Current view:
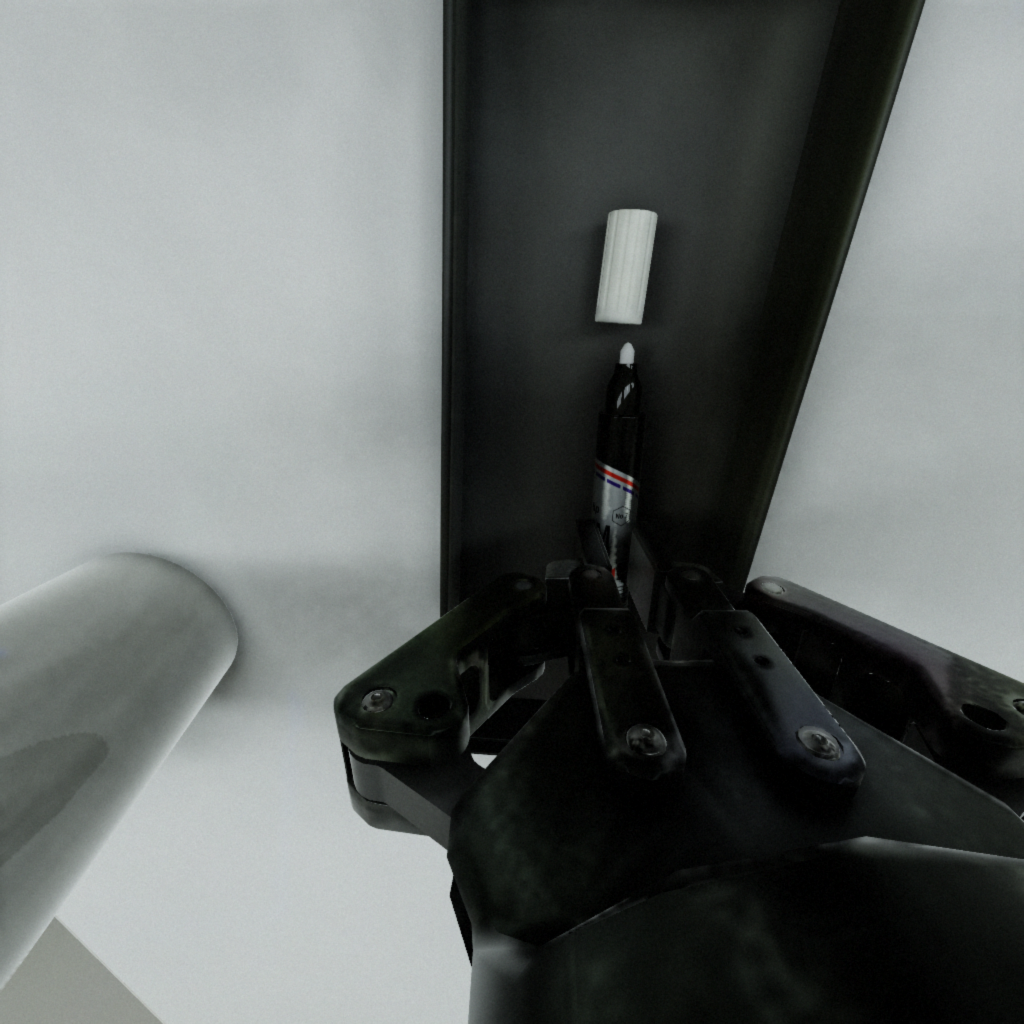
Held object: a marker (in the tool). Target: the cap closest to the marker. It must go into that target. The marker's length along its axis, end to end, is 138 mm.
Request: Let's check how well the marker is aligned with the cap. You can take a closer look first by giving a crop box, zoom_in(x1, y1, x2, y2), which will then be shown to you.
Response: zoom_in(540, 290, 710, 460)
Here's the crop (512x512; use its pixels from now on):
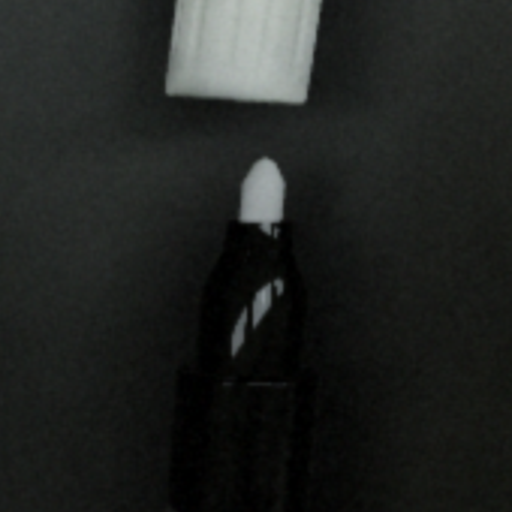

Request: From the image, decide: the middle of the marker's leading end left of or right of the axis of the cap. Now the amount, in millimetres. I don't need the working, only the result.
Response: Right, 4 mm

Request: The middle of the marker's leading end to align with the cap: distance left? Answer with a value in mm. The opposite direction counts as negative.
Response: 4

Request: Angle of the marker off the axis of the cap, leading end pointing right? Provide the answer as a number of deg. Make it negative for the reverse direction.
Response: -4

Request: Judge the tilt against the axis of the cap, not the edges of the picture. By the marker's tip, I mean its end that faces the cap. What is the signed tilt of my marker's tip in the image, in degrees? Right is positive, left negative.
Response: -4°

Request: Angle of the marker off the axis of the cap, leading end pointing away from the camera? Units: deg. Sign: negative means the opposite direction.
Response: 1

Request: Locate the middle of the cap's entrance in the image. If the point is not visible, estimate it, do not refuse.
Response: [234, 99]

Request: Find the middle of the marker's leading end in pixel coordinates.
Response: [265, 157]

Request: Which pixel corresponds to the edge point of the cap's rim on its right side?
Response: [295, 103]

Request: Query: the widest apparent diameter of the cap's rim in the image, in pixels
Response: 121 px

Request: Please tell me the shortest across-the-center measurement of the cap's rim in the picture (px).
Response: 3 px

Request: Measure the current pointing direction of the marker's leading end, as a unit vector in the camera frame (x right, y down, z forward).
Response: [0.00, -0.93, -0.36]

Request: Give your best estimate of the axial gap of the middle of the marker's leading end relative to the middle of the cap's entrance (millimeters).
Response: 5 mm

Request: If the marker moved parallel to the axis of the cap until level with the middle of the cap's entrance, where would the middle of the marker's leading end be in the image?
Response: [273, 101]

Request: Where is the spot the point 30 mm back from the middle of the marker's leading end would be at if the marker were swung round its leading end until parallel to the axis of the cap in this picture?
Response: [222, 449]

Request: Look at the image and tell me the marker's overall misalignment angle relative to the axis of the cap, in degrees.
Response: 4°
